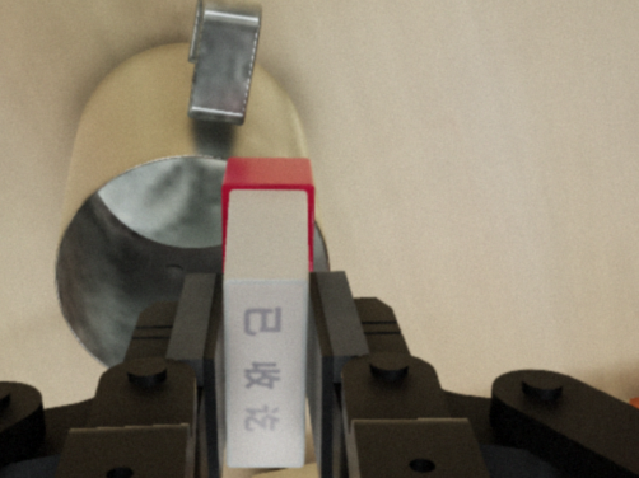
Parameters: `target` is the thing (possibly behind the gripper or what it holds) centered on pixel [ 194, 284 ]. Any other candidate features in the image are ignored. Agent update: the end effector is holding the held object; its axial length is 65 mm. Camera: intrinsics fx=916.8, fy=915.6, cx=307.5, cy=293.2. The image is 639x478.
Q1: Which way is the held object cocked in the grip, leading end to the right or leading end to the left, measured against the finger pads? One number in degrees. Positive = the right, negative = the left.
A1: 1.1
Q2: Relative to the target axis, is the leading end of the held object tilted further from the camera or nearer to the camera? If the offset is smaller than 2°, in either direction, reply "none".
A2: further
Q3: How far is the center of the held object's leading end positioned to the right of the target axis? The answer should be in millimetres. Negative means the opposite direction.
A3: 17.2
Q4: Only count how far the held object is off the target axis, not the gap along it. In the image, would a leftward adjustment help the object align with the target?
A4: Yes
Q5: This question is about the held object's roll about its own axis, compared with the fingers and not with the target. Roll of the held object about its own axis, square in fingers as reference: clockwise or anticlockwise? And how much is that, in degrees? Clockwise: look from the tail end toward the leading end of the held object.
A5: 1.2° clockwise
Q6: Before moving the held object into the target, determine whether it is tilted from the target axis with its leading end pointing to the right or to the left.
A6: right
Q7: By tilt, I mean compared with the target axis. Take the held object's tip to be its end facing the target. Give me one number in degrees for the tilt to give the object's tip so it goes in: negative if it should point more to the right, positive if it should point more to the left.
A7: +4.3°
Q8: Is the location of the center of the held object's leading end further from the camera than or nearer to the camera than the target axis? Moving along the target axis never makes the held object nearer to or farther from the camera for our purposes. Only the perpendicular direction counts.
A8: nearer
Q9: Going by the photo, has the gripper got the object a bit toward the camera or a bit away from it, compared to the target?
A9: A bit toward the camera, 10.9 mm.
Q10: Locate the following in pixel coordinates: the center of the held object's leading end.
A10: (268, 242)
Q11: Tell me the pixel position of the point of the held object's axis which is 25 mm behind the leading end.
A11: (267, 283)
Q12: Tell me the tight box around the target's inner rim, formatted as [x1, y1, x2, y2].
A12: [57, 159, 327, 391]
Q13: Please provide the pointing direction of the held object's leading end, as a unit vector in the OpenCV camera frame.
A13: [-0.03, -0.37, 0.93]
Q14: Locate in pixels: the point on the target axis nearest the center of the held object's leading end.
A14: (194, 291)
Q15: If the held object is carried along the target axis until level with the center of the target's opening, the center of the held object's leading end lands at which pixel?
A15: (267, 235)
